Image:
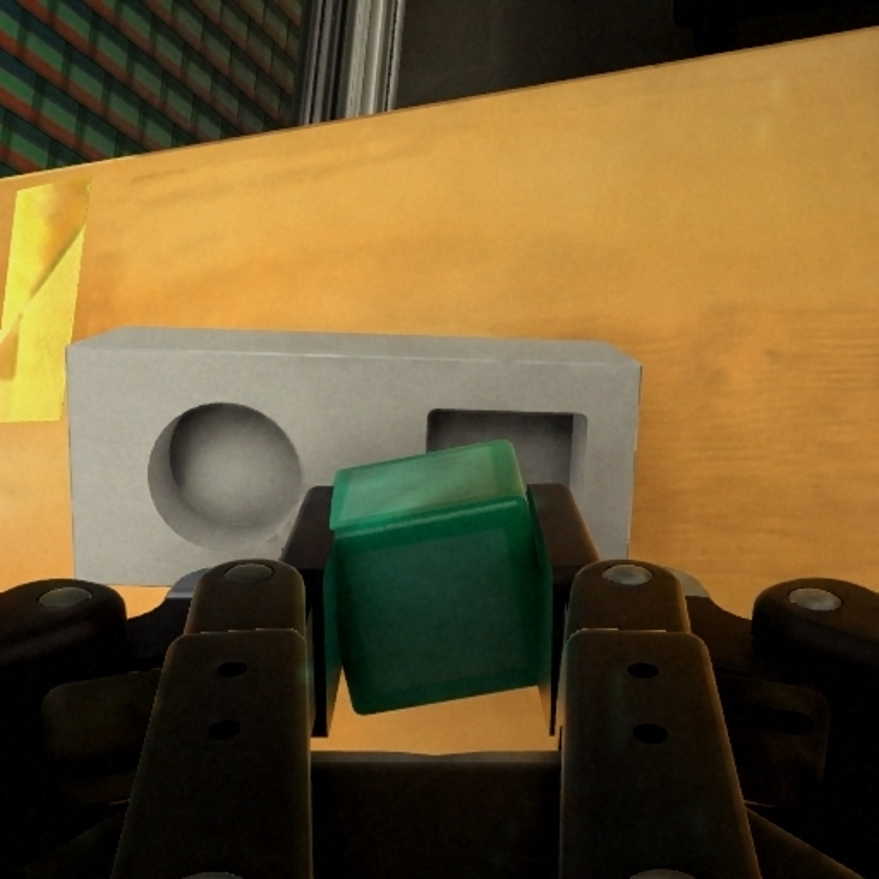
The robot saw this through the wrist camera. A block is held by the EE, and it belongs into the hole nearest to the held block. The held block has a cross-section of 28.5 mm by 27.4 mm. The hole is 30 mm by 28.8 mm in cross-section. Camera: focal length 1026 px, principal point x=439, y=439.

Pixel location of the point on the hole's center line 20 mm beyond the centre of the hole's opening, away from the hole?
x=514, y=515
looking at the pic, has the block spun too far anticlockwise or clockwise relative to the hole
anticlockwise
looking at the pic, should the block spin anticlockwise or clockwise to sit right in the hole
clockwise
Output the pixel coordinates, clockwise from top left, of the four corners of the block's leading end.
x=331, y=468, x=511, y=435, x=539, y=595, x=367, y=625
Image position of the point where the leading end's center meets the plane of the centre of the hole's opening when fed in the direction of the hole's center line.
x=434, y=485
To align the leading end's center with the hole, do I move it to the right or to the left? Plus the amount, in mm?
Right, 13.2 mm
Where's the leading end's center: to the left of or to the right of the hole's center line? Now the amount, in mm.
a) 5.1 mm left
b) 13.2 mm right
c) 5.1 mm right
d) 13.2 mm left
d
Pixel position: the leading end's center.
x=437, y=533
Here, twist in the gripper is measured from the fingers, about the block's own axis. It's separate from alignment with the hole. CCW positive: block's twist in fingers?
+11°
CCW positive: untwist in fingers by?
-11°
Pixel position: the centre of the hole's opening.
x=504, y=486
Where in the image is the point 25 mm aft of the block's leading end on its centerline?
x=437, y=598
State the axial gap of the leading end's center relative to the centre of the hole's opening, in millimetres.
30.4 mm
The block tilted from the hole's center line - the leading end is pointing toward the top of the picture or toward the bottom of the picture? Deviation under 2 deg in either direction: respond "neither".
Up
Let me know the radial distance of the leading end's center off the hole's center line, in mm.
13.2 mm
